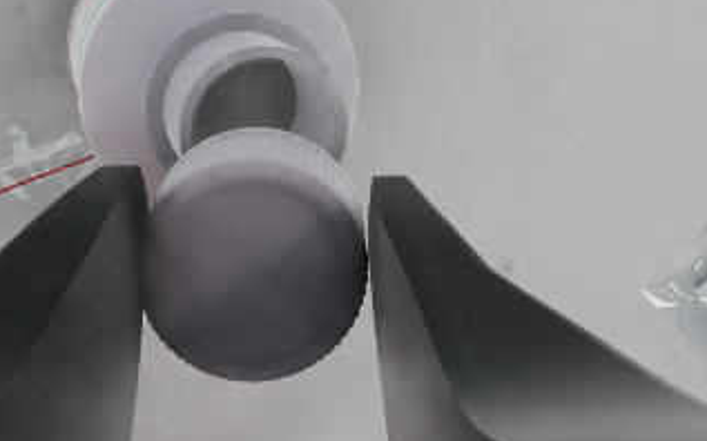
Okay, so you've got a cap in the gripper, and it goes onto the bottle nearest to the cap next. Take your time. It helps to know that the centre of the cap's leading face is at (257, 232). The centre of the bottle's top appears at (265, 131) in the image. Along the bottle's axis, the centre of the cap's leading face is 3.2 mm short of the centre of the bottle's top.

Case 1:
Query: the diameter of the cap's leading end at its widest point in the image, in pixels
213
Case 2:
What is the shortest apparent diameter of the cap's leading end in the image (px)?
206
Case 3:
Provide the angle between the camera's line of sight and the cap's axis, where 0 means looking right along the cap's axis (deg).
14
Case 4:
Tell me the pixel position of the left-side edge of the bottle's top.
(178, 134)
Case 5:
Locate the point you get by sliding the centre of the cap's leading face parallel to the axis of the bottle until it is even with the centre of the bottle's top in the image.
(252, 226)
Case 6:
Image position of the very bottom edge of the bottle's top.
(265, 215)
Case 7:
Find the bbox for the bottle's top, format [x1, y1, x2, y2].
[179, 45, 348, 214]
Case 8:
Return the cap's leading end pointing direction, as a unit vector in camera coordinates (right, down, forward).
[-0.01, -0.17, 0.99]
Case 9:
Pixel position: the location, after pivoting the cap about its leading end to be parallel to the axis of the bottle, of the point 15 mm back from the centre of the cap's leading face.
(279, 263)
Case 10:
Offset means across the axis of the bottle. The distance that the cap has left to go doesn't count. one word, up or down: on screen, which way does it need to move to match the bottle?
up
